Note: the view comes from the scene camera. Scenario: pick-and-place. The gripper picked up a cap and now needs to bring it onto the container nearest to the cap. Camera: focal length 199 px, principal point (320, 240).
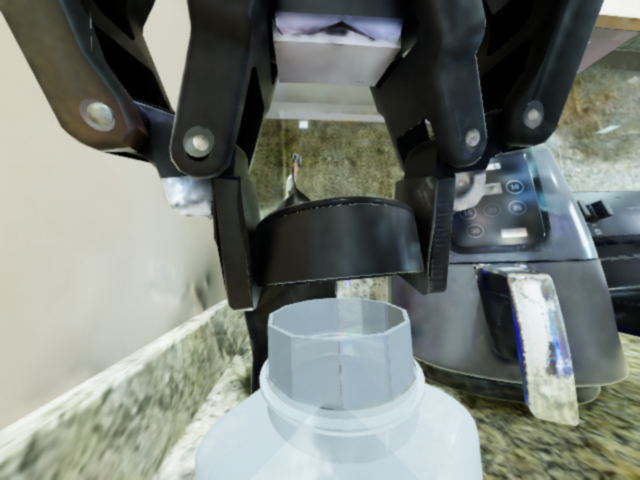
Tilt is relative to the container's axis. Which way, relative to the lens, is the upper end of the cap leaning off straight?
Away from the lens
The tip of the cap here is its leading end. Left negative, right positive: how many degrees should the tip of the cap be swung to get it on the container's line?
-3°
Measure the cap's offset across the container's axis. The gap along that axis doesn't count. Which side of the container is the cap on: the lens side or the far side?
the lens side
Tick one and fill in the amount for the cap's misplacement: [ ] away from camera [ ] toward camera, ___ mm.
Toward camera, 3.7 mm
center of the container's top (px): (336, 311)
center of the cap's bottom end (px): (337, 280)
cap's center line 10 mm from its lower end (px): (334, 252)
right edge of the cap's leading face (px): (418, 273)
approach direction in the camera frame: [0.04, 1.00, -0.08]
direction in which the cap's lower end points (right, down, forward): [0.08, 0.97, -0.22]
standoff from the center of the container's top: 11.9 mm
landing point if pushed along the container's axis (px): (339, 314)
